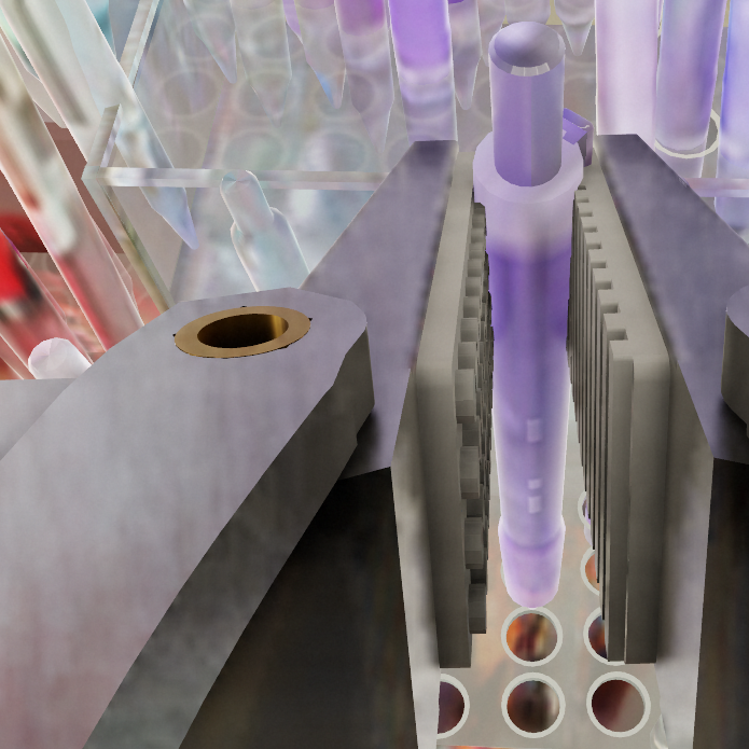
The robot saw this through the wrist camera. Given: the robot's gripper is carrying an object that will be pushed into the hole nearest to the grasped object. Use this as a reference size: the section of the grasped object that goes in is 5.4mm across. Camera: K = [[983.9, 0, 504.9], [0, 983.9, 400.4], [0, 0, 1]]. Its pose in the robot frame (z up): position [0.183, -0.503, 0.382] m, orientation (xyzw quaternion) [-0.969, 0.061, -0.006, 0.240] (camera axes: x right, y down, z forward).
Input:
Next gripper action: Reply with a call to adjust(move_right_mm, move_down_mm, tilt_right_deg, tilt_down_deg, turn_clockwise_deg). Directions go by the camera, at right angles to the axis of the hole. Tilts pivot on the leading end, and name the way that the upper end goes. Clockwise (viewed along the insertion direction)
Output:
adjust(0.0, 1.5, 1, 1, 0)
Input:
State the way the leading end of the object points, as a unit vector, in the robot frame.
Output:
[0.01, -0.02, -1.00]
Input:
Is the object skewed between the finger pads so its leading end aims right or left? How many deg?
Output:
0°
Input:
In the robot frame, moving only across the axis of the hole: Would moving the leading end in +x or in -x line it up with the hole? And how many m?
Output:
0.0002 m -x
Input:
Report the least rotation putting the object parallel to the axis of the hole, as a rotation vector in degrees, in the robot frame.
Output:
[1, 0, 0]
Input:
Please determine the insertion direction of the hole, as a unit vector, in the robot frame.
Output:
[0.00, 0.00, -1.00]
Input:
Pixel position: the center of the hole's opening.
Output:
(531, 635)
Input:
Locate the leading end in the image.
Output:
(532, 606)
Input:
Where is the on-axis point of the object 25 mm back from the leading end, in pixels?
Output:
(532, 566)
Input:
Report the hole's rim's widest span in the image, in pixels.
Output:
52
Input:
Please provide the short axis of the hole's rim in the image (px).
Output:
51
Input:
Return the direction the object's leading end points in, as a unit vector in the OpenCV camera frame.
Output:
[0.03, 0.48, 0.88]
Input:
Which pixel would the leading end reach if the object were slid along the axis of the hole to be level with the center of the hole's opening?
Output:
(531, 628)
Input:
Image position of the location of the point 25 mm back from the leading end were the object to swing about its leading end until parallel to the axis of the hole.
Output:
(533, 568)
